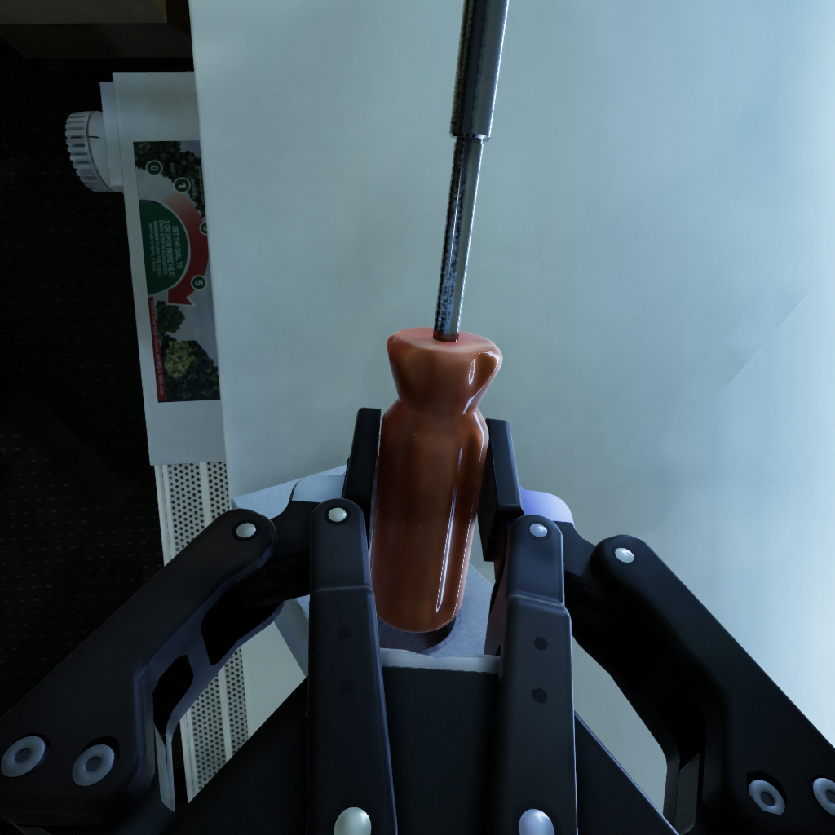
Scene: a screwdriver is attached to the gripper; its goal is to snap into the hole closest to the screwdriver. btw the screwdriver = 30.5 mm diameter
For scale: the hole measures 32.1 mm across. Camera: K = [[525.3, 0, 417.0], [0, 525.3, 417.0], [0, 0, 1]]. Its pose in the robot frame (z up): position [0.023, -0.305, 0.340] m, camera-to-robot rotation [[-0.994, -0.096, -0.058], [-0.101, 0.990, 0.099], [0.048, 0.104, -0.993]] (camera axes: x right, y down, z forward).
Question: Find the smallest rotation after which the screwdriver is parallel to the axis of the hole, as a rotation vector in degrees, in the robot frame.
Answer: [-7, 0, -1]

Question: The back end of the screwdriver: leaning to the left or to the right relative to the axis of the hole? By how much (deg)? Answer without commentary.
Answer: left, 1.5°

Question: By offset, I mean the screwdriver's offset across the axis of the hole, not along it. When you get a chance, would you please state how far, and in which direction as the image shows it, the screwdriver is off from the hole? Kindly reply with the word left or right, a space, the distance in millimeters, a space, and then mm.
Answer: right 1.8 mm

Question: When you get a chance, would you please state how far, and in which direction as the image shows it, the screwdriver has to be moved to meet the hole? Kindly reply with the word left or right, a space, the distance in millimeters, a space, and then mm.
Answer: left 1.8 mm

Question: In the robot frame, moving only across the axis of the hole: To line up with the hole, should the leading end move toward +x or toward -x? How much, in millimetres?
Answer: +x, 1.8 mm

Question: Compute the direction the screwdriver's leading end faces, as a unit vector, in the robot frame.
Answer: [-0.01, 0.96, -0.29]

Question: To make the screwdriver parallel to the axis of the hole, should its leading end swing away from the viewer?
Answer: yes

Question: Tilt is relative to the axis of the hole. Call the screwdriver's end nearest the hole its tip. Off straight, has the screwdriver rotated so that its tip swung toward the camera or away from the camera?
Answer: Toward the camera

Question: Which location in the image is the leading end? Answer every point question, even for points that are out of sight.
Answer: [413, 603]

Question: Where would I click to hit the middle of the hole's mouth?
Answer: [406, 607]

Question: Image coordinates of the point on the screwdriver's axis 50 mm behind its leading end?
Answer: [430, 465]

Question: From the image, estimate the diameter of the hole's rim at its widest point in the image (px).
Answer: 99 px

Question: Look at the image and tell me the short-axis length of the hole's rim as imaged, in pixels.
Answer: 79 px

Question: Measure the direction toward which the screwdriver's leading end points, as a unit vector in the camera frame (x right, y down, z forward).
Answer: [-0.10, 0.92, 0.38]

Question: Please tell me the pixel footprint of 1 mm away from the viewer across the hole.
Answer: 2.5

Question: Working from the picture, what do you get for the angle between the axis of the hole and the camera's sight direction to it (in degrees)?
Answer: 41.1°

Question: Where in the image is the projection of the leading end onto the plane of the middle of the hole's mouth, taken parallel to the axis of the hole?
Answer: [412, 609]

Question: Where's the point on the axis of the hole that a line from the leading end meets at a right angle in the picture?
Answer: [407, 602]

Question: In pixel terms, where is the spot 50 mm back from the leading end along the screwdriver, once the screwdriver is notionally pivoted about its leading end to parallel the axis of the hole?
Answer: [433, 476]

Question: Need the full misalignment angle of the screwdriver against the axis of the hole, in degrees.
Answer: 6.6°
